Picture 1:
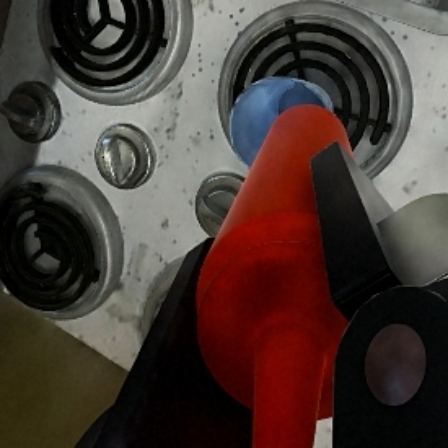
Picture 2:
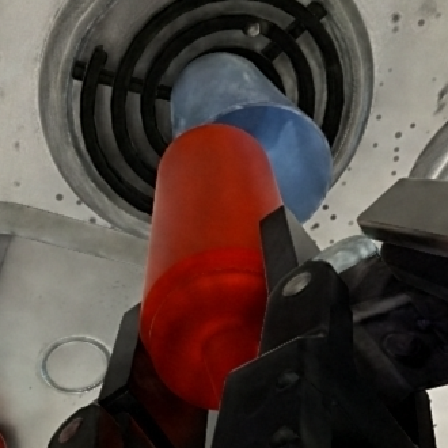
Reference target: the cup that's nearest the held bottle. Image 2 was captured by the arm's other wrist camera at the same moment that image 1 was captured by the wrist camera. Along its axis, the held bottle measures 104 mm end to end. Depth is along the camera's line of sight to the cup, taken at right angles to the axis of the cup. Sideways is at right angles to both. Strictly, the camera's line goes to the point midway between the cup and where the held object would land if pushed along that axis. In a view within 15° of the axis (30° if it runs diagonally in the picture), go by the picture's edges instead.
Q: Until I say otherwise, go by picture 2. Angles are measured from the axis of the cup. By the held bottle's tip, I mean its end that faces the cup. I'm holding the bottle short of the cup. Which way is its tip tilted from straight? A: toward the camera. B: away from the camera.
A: B
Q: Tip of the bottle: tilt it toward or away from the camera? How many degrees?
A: Toward, 7°
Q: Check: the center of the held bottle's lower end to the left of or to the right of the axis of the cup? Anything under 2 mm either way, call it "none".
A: left
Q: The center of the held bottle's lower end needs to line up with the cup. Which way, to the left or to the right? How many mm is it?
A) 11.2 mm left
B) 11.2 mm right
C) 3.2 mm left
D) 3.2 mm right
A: B
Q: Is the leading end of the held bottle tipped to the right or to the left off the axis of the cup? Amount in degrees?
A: right, 5°
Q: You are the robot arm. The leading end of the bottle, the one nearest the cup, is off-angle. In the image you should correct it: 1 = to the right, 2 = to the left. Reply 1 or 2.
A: 2
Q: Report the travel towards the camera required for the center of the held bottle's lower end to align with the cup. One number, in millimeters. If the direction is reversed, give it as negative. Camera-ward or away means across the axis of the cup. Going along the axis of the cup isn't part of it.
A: -8.4
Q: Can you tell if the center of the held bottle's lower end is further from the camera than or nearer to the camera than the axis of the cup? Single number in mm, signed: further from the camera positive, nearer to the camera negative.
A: -8.4
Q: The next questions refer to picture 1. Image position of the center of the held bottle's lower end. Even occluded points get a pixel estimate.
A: (307, 141)
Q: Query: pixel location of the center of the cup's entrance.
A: (279, 129)
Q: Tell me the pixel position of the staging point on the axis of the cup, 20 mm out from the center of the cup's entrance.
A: (266, 140)
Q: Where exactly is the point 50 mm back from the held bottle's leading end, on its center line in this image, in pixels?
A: (302, 206)
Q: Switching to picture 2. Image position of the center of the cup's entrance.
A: (255, 177)
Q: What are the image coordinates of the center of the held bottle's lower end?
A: (214, 176)
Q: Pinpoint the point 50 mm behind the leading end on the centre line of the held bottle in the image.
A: (221, 254)
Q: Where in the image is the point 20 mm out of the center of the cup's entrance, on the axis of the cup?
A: (270, 207)
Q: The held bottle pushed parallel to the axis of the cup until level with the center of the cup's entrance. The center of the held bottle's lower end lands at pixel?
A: (211, 169)
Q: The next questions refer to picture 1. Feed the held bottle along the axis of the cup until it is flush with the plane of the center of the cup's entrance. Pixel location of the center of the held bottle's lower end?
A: (309, 138)
